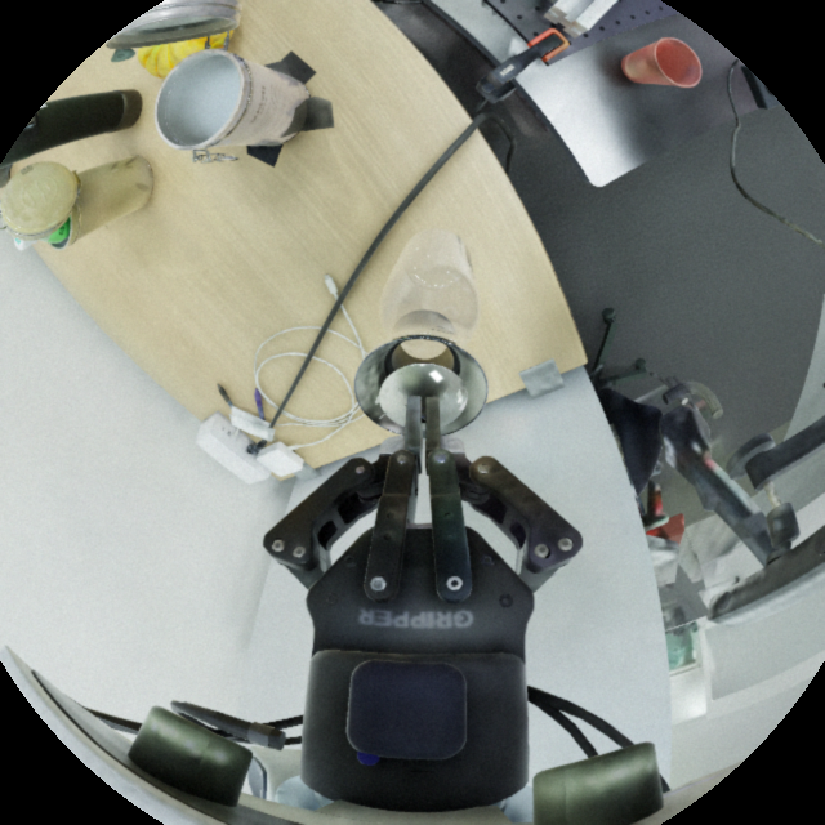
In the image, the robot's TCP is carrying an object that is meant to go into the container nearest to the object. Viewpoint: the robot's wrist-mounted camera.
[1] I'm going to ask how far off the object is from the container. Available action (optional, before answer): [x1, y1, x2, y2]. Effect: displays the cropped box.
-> [310, 270, 530, 490]
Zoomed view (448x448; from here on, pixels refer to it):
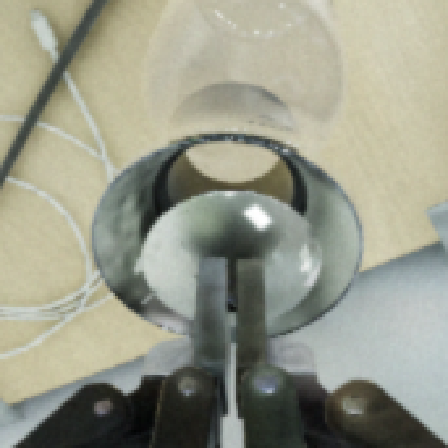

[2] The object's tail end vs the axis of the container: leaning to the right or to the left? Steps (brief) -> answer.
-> Leading end at (231, 248)
20 mm back along its center line: (232, 296)
If it were straight, that would be at (227, 297)
The difference has a component of 4.7 px to the right
At about 3.71 px/mm, that's 4.7 / 3.71 = 1.3 mm
Its tail end leans asin(1.3 / 20) = 4° that way, so its leading end points to the left
Answer: right

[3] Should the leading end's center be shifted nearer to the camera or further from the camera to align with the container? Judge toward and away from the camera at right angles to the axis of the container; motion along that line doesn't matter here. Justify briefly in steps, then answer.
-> Leading end at (231, 248), container at (227, 253)
Gap along the axis ≈ 2.3 mm
Pushed straight in, it lands at (231, 242)
Its miss has a component of 10.9 px nearer to the camera
Scale that way ≈ 2.52 px/mm
Offset = 10.9 / 2.52 = 4.3 mm
Answer: further

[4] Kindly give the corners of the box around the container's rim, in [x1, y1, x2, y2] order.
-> [99, 142, 358, 339]

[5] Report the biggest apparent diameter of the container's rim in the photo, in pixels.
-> 260

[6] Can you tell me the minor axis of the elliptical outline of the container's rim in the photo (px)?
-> 195

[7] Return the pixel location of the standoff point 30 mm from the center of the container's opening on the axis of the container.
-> (221, 328)

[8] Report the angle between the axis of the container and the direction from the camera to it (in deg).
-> 42

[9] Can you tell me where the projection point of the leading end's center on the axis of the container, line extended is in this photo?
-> (227, 258)
